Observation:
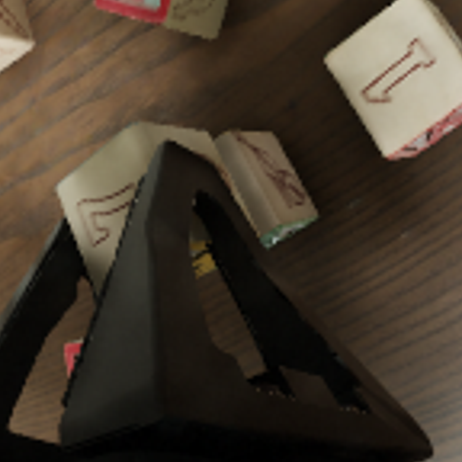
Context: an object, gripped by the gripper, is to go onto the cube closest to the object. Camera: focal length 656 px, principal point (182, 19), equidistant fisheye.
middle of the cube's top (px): (210, 204)
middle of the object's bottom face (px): (194, 212)
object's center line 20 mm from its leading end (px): (143, 213)
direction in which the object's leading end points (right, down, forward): [0.60, 0.22, 0.77]
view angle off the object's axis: 36 deg
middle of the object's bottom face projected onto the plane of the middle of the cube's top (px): (217, 209)

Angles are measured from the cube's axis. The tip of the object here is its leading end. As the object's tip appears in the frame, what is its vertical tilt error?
Tip tilted down

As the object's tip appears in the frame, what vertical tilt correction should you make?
Tip tilted up

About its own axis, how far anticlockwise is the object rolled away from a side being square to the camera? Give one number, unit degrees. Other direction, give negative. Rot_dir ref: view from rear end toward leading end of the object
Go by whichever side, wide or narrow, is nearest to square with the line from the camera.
29

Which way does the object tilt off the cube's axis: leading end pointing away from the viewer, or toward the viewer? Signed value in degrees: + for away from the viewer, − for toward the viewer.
-3

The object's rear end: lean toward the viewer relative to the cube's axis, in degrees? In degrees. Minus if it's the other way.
-3
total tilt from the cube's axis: 5 deg
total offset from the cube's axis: 2.5 mm
